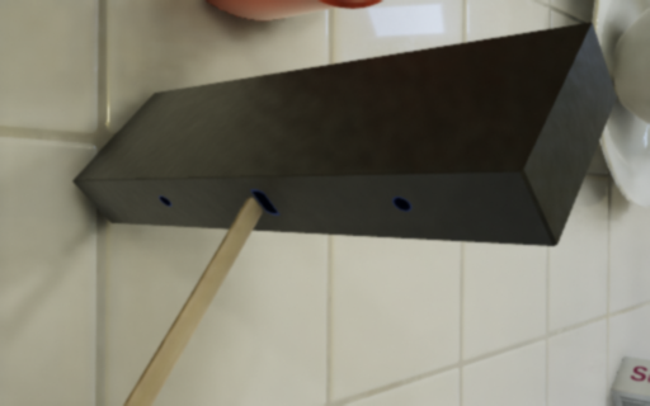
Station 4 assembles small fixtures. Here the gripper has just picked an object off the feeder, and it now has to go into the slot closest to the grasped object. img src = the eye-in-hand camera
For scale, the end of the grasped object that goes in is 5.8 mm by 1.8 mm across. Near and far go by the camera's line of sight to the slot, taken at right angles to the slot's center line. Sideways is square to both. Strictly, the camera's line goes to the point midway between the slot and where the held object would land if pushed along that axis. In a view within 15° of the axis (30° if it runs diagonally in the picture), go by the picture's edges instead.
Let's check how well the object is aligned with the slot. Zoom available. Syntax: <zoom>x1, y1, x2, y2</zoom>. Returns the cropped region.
<zoom>160, 170, 300, 310</zoom>
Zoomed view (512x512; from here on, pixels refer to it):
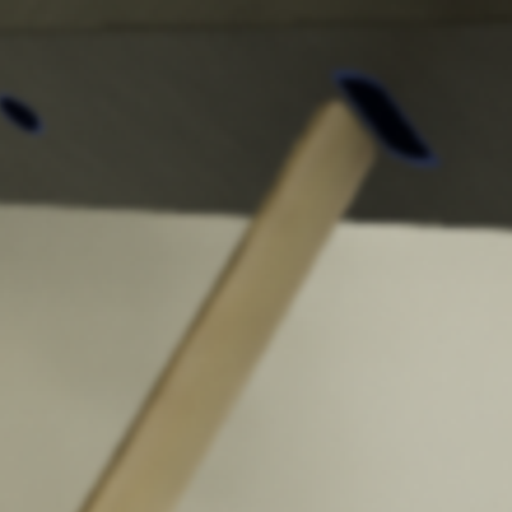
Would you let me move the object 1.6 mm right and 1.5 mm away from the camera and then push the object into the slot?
No. Tilt the object's tail end 3° left and 5° away from the camera, pivoting on its leading end. Then make that move, and guide it straight in.
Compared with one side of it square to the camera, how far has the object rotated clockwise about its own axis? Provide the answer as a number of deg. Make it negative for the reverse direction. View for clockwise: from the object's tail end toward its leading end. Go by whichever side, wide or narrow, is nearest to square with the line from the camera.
34
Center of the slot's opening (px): (385, 118)
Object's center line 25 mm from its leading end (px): (163, 424)
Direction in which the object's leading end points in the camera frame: [0.39, -0.71, 0.58]
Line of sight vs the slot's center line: 62°
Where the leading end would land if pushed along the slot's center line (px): (372, 95)
